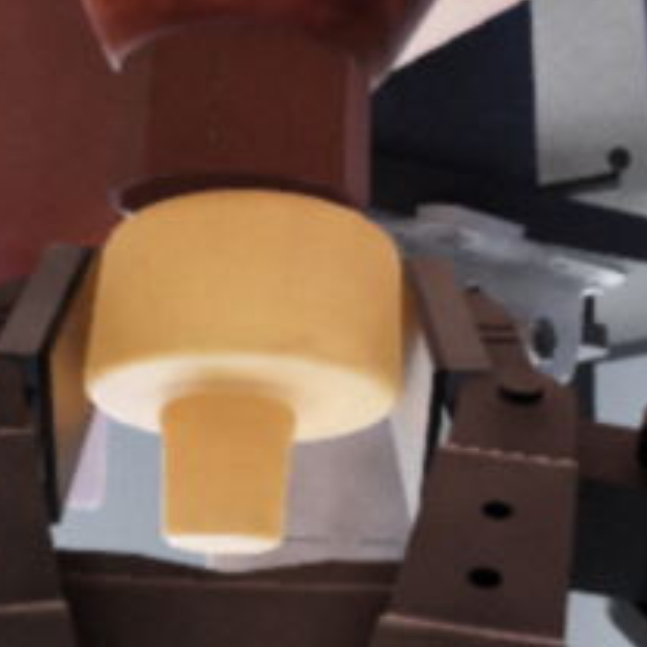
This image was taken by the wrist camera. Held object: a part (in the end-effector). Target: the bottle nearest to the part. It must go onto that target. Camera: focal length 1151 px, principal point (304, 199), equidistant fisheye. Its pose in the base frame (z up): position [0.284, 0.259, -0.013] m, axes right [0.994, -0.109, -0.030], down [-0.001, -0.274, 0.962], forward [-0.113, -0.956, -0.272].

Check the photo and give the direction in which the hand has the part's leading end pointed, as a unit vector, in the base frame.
[-0.04, -0.20, -0.98]
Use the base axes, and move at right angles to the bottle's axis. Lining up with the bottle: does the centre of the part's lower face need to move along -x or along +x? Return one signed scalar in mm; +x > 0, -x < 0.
-1.8
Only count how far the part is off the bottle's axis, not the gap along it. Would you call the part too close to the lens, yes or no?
No
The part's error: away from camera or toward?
Away from the camera.
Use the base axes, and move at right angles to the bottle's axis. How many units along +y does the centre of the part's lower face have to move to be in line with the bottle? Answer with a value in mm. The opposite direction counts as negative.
3.0
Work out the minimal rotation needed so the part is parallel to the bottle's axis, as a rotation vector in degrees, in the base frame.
[12, -2, 0]
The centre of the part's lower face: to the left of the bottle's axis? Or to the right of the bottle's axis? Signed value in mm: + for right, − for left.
2.3
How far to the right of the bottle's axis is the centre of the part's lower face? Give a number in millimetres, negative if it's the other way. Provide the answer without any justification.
2.3
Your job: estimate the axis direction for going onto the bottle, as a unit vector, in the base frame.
[0.00, 0.00, -1.00]
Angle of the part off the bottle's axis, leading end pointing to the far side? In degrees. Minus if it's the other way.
11.8
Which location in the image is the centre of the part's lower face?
(252, 254)
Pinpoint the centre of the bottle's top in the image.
(237, 208)
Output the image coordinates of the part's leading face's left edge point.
(106, 248)
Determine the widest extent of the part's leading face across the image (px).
294 px
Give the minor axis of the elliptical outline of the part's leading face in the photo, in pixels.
123 px
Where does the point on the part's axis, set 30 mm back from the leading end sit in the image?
(245, 470)
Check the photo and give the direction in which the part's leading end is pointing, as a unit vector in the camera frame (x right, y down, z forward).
[0.01, -0.89, 0.46]
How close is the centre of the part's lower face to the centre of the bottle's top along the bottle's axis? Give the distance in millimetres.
5.7 mm
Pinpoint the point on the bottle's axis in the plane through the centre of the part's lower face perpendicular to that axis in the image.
(235, 249)
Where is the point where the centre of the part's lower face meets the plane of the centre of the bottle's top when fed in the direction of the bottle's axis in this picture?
(253, 213)
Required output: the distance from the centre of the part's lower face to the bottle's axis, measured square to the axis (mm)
3.5 mm
